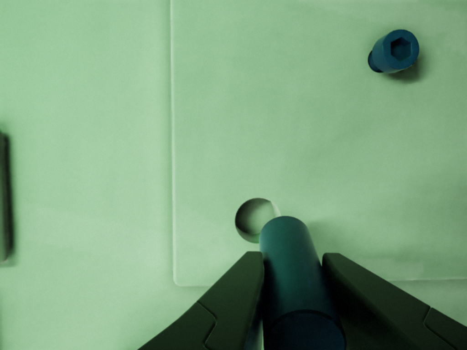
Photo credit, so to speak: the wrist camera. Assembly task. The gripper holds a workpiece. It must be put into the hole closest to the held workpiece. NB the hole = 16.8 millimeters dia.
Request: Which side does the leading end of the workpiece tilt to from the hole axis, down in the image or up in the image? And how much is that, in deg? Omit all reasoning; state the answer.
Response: Up, 10 degrees
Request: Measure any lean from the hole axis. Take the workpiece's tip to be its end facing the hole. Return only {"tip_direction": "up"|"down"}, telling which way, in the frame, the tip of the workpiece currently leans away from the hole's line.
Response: {"tip_direction": "up"}
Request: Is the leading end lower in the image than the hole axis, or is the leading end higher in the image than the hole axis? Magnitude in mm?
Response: Lower, 1 mm
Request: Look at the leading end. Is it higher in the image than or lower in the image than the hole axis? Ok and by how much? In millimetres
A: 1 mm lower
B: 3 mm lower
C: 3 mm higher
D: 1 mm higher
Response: A
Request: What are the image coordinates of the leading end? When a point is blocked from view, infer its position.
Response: (284, 239)
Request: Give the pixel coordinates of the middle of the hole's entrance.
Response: (258, 220)
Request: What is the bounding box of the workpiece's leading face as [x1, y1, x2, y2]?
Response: [259, 215, 310, 262]
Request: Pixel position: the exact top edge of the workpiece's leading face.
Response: (285, 215)
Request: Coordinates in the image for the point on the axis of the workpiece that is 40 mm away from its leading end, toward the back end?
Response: (299, 318)
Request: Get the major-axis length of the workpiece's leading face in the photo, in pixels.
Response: 52 px
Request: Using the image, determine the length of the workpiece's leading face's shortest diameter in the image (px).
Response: 47 px
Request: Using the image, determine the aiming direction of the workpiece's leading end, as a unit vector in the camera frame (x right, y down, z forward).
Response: [0.04, -0.28, 0.96]
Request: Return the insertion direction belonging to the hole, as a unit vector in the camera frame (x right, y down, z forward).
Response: [-0.08, -0.10, 0.99]
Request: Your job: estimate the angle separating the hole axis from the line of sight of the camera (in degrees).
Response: 15 degrees
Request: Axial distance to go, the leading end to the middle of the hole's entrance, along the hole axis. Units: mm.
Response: Hard to tell from nearly end-on: roughly 19 to 34 mm. A look from the side would help.
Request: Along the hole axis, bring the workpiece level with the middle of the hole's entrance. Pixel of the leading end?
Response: (271, 223)
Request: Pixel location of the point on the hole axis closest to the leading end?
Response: (268, 235)
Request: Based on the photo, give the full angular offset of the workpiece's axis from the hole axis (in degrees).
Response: 13 degrees
